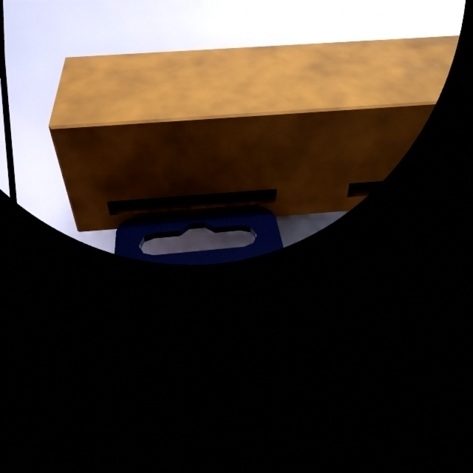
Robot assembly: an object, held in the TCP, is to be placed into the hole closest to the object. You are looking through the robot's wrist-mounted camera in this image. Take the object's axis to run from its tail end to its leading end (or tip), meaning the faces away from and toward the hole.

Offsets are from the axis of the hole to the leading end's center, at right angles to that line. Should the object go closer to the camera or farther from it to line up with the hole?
Closer
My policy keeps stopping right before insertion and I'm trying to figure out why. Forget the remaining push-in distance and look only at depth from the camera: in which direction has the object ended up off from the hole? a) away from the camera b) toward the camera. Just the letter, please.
a
